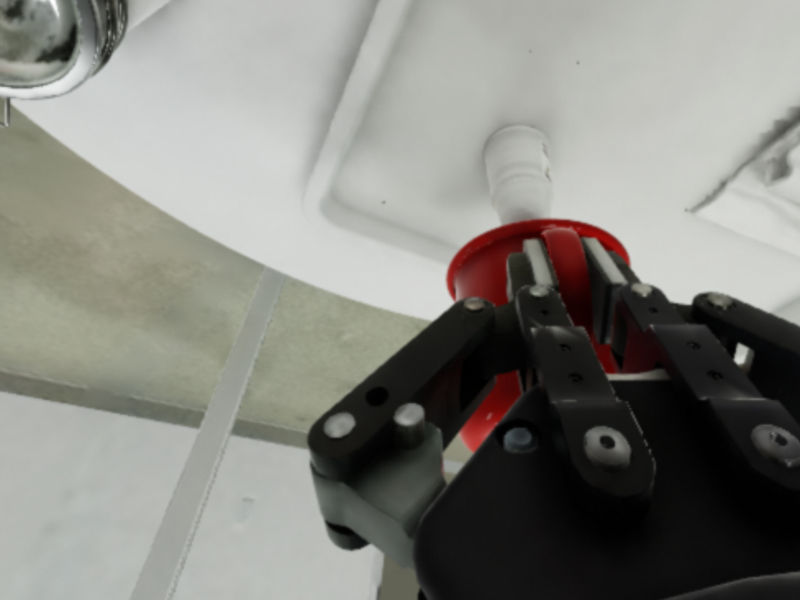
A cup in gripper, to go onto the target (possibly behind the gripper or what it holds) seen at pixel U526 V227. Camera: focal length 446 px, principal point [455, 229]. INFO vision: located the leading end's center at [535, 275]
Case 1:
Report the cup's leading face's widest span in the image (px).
182 px

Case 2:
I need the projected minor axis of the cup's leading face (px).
102 px

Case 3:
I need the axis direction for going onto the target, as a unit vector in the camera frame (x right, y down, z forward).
[0.02, -0.72, 0.70]

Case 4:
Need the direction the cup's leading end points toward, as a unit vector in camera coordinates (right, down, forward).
[0.00, -0.76, 0.65]

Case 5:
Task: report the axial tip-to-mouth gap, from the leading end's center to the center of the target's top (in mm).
35.0 mm

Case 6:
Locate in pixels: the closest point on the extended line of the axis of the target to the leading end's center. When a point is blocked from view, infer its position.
[532, 275]

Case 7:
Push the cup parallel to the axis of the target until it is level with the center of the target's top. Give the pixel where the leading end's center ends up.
[529, 226]

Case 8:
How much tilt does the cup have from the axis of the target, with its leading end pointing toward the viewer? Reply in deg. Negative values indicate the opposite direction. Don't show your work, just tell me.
4

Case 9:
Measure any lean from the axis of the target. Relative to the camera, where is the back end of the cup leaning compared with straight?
Away from the camera

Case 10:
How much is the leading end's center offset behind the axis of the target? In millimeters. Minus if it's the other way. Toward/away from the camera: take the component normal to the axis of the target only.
-0.2
